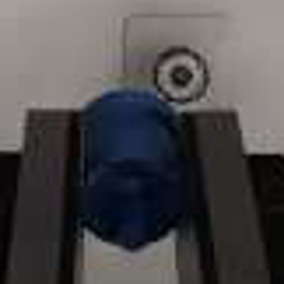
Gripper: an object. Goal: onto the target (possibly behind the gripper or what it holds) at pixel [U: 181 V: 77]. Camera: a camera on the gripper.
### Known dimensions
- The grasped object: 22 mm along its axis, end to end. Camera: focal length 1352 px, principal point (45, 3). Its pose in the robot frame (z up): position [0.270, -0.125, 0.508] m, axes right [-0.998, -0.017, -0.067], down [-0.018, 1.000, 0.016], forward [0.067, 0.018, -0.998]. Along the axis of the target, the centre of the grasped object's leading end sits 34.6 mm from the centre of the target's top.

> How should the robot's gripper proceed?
Tilt the object's tail end 26° toward the top of the picture, pivoting on its leading end. Move the object 8.0 mm right and 5.0 mm toward the top of the picture. Then slide it straight on.
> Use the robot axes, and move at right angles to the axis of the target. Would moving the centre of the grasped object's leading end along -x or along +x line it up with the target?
-x
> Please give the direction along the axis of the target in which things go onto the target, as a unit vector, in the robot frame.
[0.00, 0.00, -1.00]
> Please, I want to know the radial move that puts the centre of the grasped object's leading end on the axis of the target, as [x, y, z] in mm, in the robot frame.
[-7.9, -5.2, 0.0]
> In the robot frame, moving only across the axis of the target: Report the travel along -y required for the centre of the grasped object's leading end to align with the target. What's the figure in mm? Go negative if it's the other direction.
5.2
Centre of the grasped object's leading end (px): (128, 135)
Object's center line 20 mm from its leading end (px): (131, 228)
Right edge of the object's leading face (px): (184, 134)
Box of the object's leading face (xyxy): [71, 86, 184, 181]
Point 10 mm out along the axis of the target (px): (183, 81)
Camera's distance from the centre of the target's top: 20.8 cm
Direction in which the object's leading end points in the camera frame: [0.04, -0.45, 0.89]
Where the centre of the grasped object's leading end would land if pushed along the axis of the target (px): (129, 109)
